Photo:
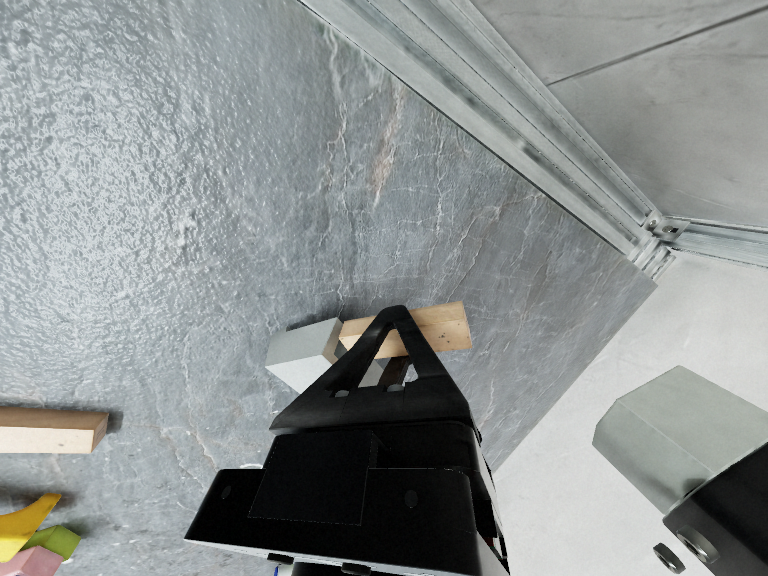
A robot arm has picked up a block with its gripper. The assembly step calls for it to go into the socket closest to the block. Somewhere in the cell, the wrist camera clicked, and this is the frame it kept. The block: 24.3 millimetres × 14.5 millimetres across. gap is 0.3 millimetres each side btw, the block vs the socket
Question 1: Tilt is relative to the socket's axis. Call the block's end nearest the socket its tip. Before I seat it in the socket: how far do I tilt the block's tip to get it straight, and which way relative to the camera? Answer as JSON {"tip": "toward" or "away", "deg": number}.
{"tip": "away", "deg": 7}

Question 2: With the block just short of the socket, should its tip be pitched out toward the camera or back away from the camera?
Back away from the camera

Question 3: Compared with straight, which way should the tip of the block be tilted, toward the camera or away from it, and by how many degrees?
Away from the camera, 7°

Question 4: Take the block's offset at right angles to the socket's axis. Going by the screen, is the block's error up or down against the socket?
The error is up on the screen.

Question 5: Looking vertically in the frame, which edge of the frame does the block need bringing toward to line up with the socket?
The bottom edge

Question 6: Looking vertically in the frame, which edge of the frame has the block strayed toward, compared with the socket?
The top edge

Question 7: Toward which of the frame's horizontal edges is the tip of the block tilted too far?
Toward the top edge

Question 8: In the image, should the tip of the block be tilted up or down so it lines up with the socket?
down
